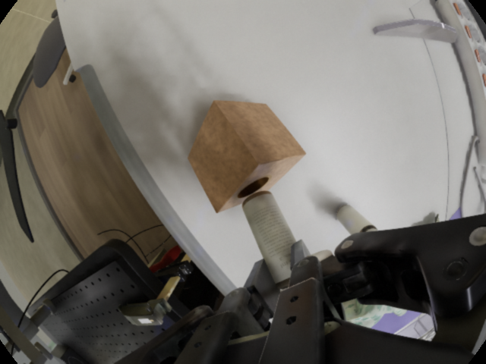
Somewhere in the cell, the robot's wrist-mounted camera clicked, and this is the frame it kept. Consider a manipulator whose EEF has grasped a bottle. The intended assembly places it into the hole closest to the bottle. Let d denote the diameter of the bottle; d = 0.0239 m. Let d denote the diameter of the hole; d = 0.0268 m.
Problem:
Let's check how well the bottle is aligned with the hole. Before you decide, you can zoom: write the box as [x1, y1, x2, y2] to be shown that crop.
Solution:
[200, 140, 350, 290]
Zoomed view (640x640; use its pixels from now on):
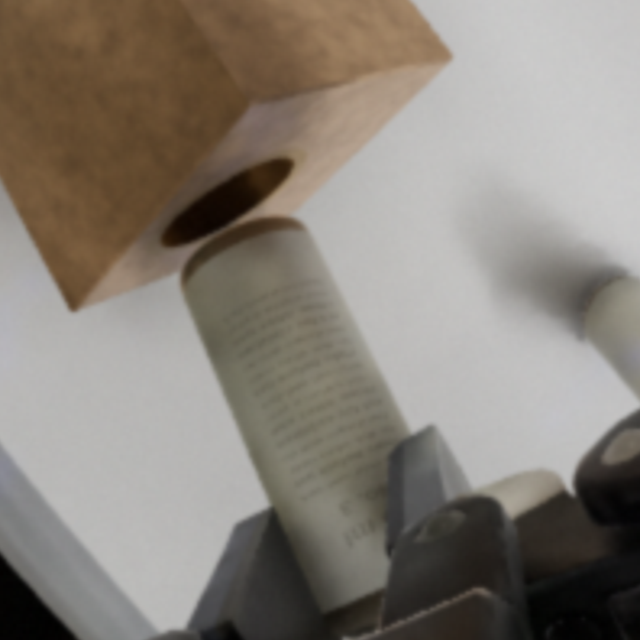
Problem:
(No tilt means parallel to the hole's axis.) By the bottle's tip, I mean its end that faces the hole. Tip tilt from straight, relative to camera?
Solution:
14° away from the camera.
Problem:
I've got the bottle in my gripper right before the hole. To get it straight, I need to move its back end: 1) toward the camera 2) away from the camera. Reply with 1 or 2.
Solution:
2
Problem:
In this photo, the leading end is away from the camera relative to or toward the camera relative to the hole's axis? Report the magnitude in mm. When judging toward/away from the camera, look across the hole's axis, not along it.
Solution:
Can't tell exactly from this view: somewhere between 5.0 mm toward and 5.0 mm away. I'd look again from closer, or from another side.
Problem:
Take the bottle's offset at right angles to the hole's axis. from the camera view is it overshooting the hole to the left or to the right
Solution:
to the left
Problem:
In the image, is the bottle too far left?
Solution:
Yes
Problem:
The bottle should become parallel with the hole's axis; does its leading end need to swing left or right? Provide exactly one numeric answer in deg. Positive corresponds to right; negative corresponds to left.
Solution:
-6
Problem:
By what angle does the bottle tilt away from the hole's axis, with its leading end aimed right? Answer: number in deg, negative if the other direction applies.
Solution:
6
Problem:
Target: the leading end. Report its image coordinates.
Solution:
(241, 252)
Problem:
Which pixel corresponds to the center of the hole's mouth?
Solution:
(228, 204)
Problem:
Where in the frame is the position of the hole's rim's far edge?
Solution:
(237, 219)
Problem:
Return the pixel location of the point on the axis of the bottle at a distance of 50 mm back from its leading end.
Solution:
(368, 529)
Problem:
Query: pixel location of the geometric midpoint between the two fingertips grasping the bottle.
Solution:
(369, 530)
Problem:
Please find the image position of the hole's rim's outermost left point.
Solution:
(161, 245)
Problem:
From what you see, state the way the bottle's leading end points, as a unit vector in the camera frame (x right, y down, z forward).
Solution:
[-0.35, -0.78, 0.51]
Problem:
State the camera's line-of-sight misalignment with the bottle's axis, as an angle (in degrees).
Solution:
65°
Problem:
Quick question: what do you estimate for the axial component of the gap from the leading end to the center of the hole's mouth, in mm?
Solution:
8.5 mm
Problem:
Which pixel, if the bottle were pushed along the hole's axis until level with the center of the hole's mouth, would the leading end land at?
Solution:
(215, 210)
